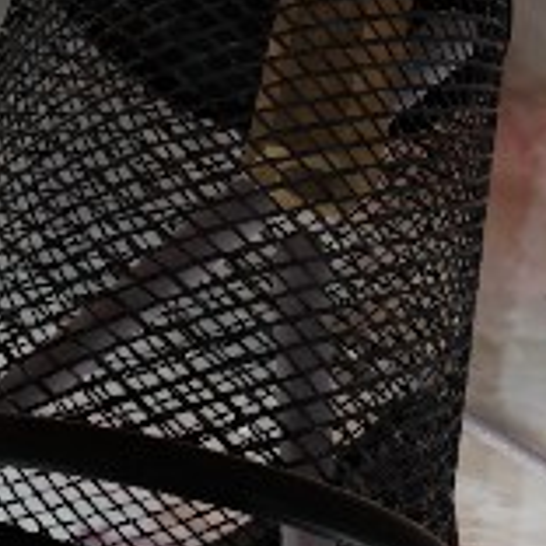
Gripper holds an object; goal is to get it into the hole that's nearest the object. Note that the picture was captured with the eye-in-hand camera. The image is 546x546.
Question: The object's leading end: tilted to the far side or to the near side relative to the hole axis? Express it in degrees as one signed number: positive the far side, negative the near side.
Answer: -14

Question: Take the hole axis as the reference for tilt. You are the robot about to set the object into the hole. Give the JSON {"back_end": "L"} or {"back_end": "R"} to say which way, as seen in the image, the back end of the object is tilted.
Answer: {"back_end": "R"}
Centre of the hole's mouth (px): (307, 183)
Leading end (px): (299, 235)
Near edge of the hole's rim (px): (311, 166)
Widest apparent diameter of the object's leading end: 45 px
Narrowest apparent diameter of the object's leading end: 10 px
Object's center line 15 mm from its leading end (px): (302, 347)
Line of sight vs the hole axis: 60°
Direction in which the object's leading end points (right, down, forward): [-0.03, -1.00, -0.02]
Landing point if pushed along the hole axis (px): (308, 190)
